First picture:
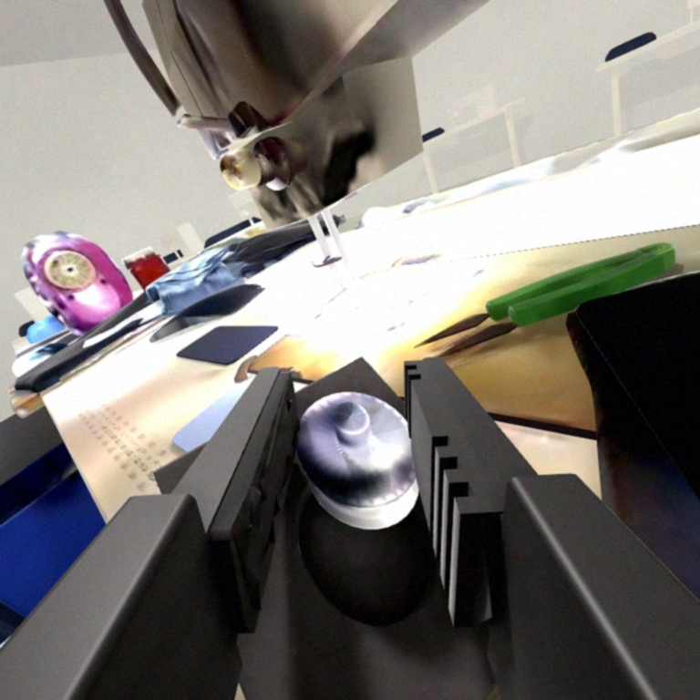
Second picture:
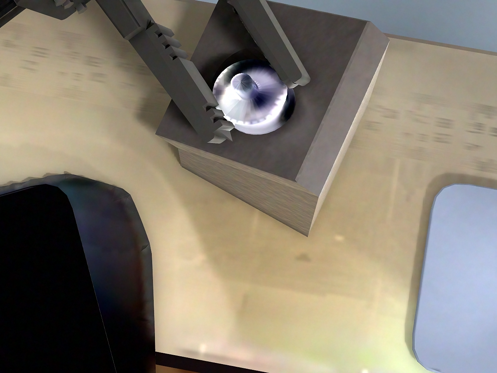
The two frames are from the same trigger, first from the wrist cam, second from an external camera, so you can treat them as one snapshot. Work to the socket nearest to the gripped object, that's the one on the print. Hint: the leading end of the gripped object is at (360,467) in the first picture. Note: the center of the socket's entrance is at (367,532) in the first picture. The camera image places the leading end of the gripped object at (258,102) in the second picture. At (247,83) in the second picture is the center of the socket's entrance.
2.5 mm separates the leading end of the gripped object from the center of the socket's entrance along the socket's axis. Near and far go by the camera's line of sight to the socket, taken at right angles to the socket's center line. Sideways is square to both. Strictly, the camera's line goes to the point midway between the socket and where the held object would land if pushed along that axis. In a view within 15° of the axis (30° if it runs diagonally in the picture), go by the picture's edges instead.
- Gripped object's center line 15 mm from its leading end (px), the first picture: (356,426)
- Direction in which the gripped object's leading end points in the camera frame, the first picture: [0.07, 0.71, 0.71]
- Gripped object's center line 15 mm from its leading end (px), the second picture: (238,82)
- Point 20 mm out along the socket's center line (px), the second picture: (210,55)
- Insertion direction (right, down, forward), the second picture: [0.56, 0.35, 0.75]
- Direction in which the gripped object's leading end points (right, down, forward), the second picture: [0.40, 0.33, 0.85]
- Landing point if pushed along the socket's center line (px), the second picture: (263,105)
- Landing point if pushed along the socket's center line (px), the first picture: (359,472)
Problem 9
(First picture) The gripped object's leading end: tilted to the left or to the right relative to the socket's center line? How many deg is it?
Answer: Right, 10°
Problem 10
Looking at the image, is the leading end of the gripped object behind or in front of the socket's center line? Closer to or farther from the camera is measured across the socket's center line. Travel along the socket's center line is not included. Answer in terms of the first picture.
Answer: Behind
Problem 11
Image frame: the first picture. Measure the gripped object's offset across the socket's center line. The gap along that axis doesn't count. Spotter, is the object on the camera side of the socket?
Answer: No
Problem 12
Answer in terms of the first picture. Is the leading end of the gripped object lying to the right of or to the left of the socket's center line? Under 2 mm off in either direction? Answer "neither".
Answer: Left
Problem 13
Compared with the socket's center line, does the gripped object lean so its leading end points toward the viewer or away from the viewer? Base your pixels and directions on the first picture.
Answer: Toward
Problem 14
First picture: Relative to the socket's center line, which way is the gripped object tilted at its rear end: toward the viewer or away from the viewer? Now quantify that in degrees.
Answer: Away, 4°
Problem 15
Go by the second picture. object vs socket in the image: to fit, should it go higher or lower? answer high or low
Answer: high
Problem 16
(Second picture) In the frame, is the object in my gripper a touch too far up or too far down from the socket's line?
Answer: down
